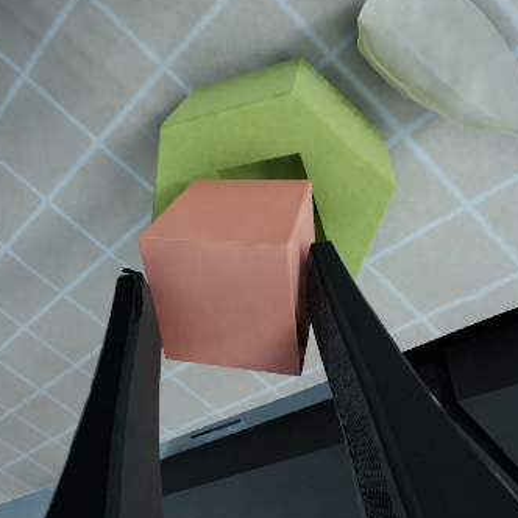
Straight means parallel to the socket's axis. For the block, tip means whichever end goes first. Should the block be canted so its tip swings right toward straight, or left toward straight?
Left
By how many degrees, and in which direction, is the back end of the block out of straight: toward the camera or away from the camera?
5.7°, toward the camera
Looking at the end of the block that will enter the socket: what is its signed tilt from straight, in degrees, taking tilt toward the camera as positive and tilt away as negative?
-5.7°
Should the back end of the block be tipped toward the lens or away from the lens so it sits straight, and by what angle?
Away from the lens, 5.7°
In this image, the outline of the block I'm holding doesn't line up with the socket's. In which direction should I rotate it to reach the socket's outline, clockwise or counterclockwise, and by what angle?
Counterclockwise, 10.7°.
